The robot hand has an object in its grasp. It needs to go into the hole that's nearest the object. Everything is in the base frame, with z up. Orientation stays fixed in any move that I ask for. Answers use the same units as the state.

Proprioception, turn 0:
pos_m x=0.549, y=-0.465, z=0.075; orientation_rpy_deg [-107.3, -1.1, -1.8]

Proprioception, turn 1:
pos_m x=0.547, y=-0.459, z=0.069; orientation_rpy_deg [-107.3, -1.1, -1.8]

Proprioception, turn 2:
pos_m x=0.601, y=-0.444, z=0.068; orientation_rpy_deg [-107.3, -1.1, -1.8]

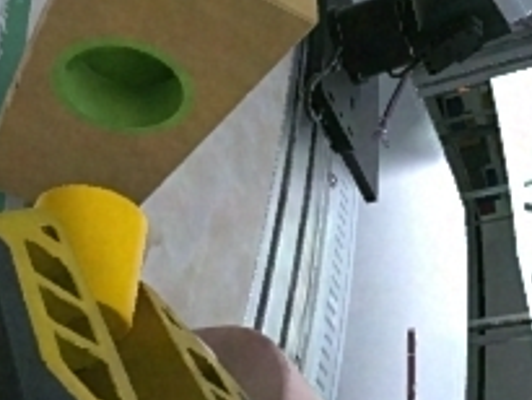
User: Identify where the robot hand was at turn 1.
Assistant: x=0.547, y=-0.459, z=0.069
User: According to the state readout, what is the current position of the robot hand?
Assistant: x=0.601, y=-0.444, z=0.068
